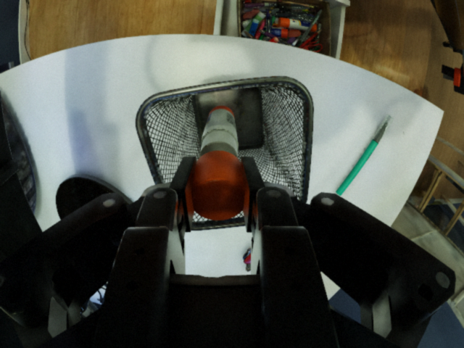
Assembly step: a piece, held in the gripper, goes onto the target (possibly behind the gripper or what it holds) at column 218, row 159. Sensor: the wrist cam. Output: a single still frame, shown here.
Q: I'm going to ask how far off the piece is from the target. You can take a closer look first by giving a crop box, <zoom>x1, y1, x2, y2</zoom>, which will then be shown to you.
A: <zoom>170, 110, 270, 210</zoom>
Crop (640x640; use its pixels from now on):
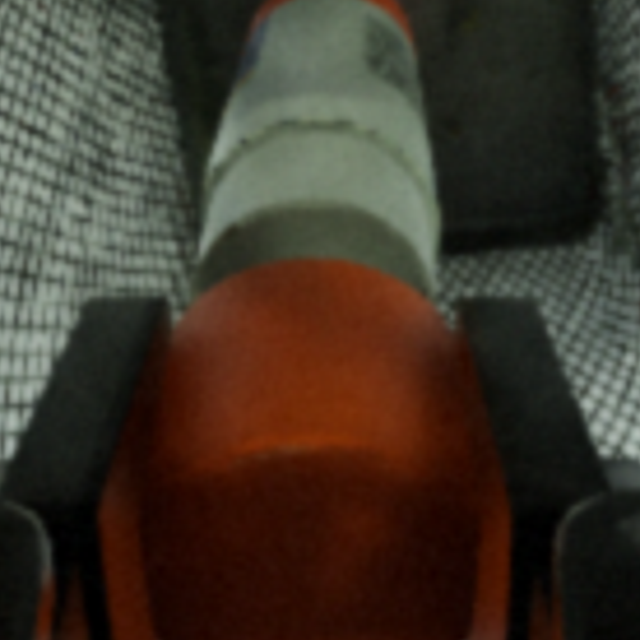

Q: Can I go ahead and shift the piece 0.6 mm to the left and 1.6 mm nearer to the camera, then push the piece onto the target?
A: No. Tilt the piece's tail end 5° nearer to the camera, pivoting on its leading end. Then make that move, and slide it straight on.

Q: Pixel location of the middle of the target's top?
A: (311, 315)

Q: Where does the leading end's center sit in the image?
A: (312, 392)

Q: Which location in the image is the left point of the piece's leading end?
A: (158, 384)

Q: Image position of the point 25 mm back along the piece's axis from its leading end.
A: (308, 589)

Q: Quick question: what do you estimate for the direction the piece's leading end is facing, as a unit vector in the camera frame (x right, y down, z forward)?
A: [-0.04, -0.59, 0.81]

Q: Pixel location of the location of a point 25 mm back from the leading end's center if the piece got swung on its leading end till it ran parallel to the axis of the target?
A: (303, 567)

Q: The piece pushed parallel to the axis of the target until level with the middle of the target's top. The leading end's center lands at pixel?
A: (316, 330)
